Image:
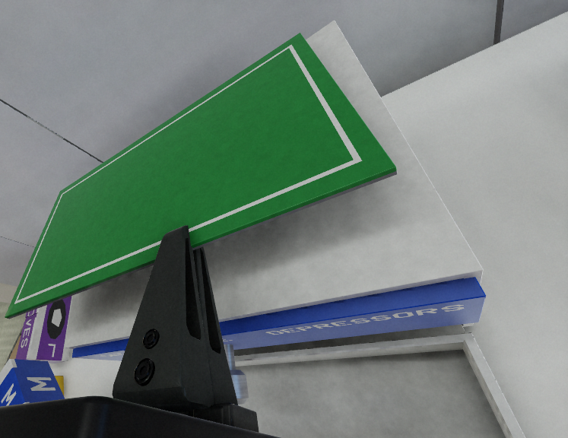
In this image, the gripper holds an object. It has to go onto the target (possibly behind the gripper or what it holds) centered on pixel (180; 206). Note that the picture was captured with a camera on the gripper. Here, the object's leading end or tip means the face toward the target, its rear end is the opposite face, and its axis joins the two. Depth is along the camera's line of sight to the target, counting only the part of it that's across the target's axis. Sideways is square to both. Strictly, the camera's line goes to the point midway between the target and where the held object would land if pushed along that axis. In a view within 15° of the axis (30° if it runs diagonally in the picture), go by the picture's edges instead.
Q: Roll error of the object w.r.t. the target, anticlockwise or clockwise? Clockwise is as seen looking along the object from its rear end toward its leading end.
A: anticlockwise
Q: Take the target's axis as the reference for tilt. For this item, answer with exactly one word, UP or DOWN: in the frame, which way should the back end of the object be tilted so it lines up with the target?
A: DOWN
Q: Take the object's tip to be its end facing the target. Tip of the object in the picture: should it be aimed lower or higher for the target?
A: higher
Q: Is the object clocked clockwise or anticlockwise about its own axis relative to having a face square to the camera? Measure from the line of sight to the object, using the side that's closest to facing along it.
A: clockwise
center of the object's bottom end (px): (145, 188)
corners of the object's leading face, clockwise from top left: (63, 193), (302, 38), (398, 174), (9, 319)
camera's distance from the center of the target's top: 21.0 cm
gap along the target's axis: 34 mm
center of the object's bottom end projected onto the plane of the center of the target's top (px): (178, 209)
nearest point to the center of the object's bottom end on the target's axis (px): (147, 186)
